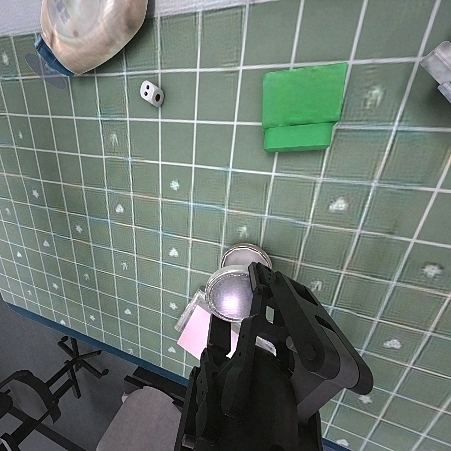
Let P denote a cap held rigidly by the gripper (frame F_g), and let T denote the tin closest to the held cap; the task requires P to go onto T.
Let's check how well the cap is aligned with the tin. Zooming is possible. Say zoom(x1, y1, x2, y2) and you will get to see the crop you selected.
zoom(160, 200, 300, 340)
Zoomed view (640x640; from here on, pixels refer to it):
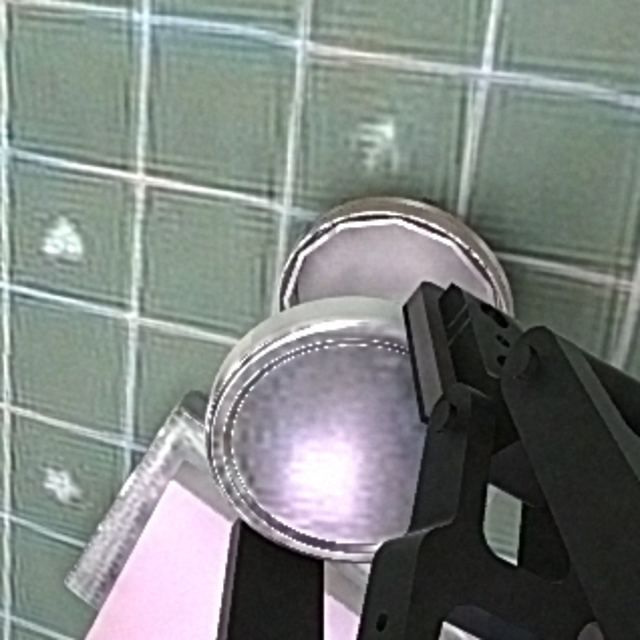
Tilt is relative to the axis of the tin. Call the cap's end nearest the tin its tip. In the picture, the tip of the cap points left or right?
left
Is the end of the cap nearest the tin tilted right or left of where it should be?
left
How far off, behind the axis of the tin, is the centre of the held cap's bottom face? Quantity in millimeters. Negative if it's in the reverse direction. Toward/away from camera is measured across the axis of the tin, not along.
+4.0
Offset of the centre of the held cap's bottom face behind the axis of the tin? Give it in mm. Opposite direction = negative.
+4.0
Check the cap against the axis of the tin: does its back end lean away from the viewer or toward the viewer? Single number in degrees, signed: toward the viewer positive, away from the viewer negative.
0
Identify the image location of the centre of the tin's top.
(387, 320)
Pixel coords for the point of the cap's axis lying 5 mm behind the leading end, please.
(354, 438)
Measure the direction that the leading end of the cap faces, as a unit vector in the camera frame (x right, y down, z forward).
[0.05, -0.33, 0.94]
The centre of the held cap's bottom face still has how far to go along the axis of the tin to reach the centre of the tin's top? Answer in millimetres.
39.5 mm
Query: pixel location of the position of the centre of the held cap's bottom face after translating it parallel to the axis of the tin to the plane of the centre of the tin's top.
(385, 333)
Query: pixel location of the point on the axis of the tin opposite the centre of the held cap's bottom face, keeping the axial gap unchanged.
(357, 407)
